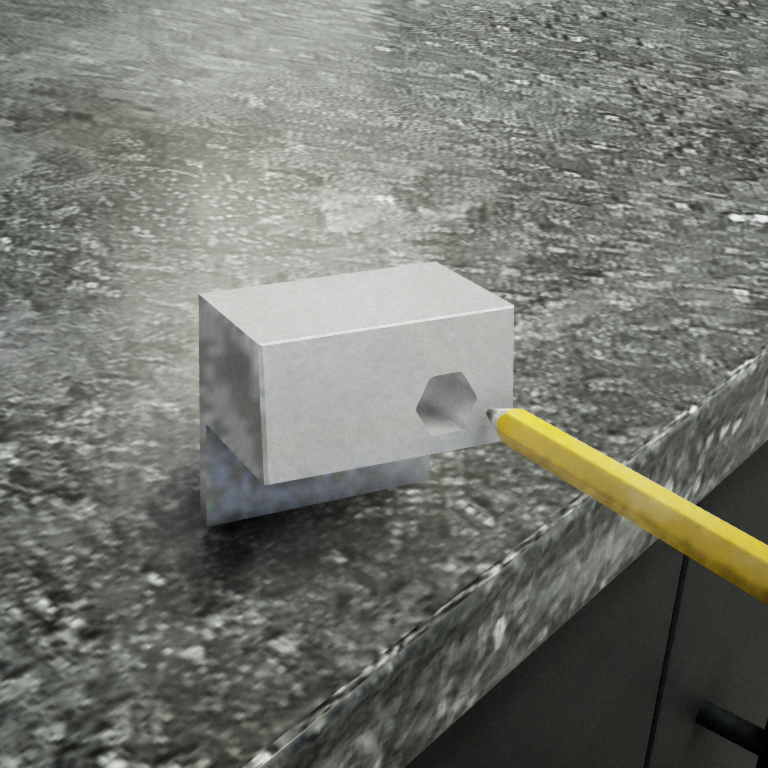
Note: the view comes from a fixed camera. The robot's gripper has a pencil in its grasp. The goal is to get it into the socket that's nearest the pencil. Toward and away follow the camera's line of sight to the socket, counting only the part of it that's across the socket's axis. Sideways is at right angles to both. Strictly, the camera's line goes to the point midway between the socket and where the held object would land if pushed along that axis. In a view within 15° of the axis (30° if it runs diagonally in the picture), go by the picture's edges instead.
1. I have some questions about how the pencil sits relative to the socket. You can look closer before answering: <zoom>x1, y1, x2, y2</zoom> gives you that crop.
<zoom>390, 300, 600, 510</zoom>
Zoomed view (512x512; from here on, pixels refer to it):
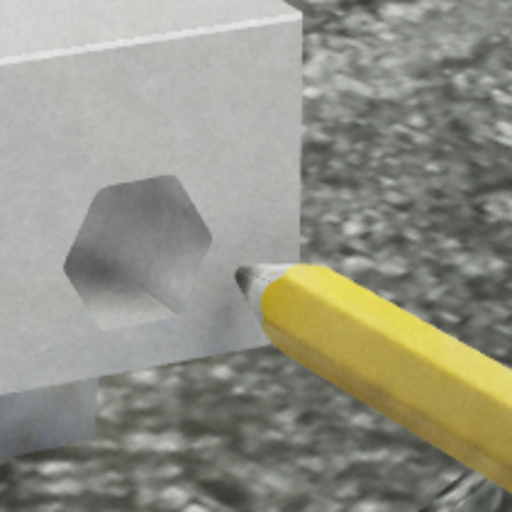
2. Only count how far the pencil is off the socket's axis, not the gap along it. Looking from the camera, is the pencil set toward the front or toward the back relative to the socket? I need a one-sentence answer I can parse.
It is set toward the back.
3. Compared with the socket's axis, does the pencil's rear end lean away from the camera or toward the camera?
Toward
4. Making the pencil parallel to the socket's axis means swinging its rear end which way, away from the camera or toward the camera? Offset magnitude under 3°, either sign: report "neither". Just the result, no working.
Away
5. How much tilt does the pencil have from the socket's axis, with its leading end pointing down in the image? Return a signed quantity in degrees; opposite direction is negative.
2
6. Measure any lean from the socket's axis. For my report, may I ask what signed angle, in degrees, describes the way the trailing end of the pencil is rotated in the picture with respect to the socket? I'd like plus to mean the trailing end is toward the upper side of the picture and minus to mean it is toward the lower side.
+2°
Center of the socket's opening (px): (138, 252)
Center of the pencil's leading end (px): (242, 274)
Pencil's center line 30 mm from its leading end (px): (417, 375)
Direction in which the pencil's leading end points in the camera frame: [-0.38, -0.24, 0.90]
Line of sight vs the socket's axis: 33°
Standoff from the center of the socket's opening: 2.1 mm
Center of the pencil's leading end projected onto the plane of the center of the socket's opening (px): (231, 266)
